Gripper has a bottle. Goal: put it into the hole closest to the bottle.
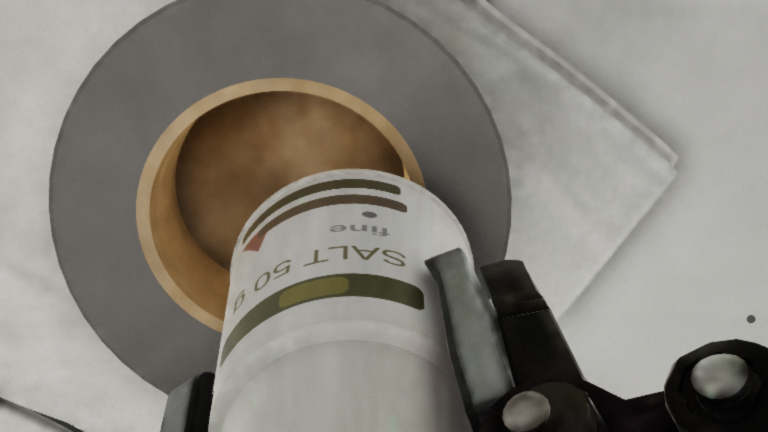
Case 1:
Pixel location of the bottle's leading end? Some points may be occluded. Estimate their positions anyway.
[352, 274]
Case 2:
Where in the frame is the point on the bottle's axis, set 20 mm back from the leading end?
[353, 328]
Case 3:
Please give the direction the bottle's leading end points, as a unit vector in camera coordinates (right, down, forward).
[-0.04, -0.40, 0.92]
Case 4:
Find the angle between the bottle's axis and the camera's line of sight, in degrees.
27°
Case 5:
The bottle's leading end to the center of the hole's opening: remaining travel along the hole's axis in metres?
0.0047 m
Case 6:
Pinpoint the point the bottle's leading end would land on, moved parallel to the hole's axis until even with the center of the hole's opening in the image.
[352, 267]
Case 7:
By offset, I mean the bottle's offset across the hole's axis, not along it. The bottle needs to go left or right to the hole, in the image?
Left
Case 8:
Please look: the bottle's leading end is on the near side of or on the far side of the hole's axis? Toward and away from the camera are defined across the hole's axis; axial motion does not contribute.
far side
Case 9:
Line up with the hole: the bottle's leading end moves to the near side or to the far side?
near side
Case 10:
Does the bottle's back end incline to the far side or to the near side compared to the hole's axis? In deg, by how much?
far side, 9°
